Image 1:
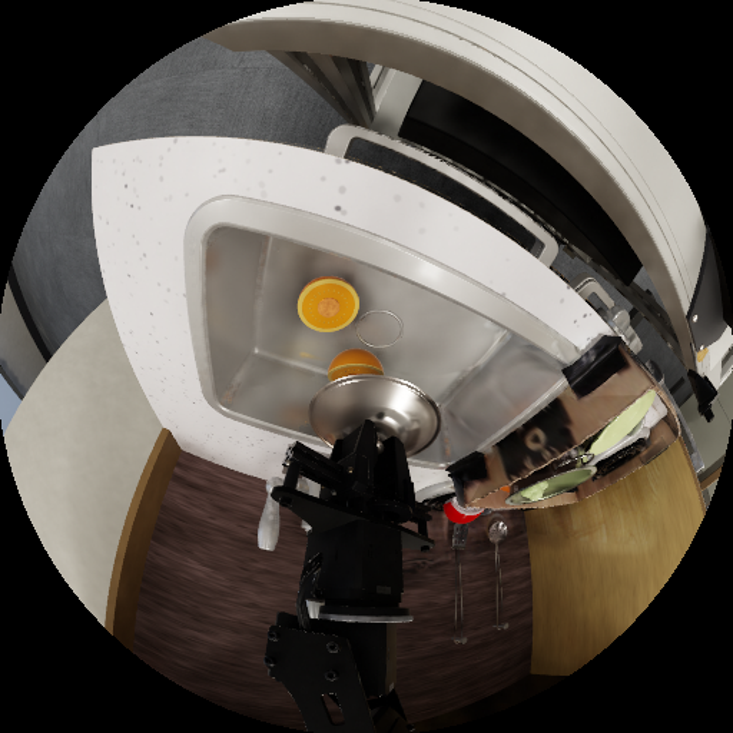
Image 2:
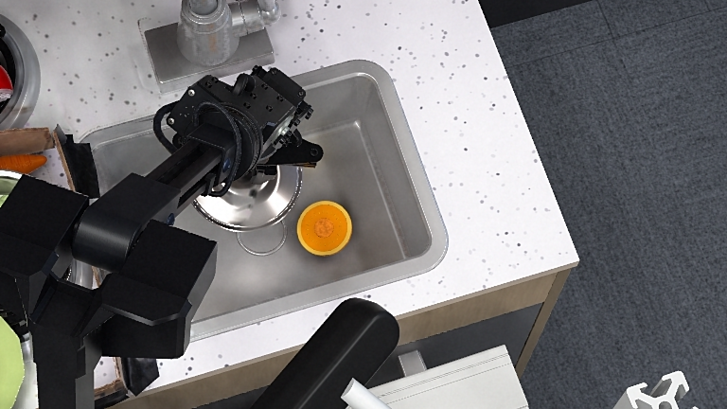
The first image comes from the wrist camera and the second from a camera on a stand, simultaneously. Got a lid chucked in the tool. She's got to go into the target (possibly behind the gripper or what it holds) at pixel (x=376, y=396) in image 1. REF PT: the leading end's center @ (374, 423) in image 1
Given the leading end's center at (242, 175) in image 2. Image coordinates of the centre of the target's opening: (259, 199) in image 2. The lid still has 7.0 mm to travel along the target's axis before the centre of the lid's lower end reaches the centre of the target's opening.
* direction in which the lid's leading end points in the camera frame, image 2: [-0.15, 0.29, 0.94]
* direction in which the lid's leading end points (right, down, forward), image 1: [0.11, -0.60, 0.79]

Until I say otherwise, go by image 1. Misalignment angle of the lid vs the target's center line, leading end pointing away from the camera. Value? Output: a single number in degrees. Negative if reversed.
+8

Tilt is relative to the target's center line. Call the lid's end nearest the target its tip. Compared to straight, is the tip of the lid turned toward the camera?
No
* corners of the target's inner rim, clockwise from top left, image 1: (202, 219), (575, 370), (449, 467), (216, 408)
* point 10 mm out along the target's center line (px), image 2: (258, 194)
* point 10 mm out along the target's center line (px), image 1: (375, 410)
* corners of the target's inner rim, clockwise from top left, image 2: (84, 148), (371, 68), (436, 250), (138, 339)

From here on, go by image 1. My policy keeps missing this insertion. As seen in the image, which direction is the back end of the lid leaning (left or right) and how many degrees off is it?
Left, 3 degrees

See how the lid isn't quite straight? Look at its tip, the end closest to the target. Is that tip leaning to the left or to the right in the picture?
Right

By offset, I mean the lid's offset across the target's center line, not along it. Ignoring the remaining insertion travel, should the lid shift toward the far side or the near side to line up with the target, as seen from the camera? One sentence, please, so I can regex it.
It should shift toward the near side.

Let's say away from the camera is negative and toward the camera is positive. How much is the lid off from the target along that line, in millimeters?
-20 mm
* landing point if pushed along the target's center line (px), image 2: (243, 178)
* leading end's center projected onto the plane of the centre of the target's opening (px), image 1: (374, 414)
